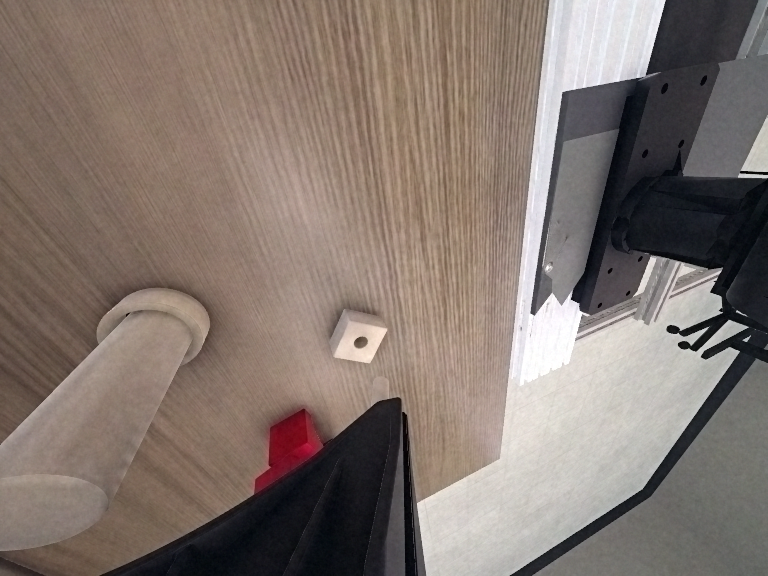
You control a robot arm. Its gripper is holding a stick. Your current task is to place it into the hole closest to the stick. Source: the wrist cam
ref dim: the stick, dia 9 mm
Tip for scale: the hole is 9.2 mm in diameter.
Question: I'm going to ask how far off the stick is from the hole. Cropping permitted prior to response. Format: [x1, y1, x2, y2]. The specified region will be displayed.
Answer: [310, 330, 410, 430]
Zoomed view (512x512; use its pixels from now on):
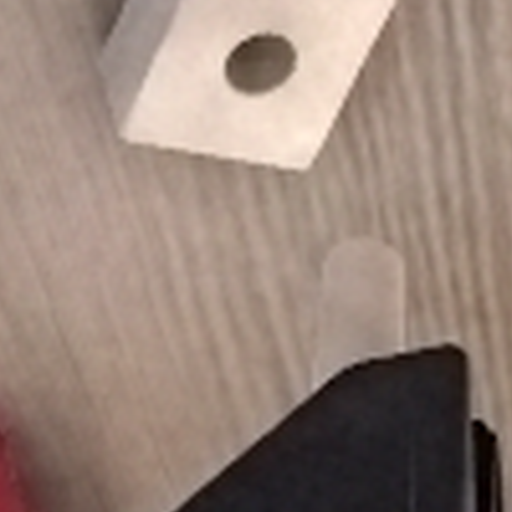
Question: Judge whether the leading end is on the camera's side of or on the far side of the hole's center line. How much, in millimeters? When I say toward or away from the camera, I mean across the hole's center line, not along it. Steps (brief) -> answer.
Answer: Leading end at (363, 267), hole at (261, 66)
Gap along the axis ≈ 32.4 mm
Pushed straight in, it lands at (285, 88)
Its miss has a component of 30.6 px away from the camera
Scale that way ≈ 5.81 px/mm
Offset = 30.6 / 5.81 = 5.3 mm
=> Far side, 5.3 mm
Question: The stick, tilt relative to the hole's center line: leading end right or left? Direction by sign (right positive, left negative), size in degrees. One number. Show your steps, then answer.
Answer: Leading end at (363, 267)
10 mm back along its center line: (360, 334)
If it were straight, that would be at (393, 336)
The difference has a component of 29.8 px left
At about 9.64 px/mm, that's 29.8 / 9.64 = 3.1 mm
Its back end leans asin(3.1 / 10) = 18° that way, so its leading end points right
=> 18
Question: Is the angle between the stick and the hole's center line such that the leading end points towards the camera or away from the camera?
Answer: Away
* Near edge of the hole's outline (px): (249, 39)
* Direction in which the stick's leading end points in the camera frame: [0.02, -0.36, 0.93]
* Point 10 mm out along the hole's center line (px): (281, 114)
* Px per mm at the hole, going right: 7.8
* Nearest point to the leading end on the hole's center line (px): (336, 244)
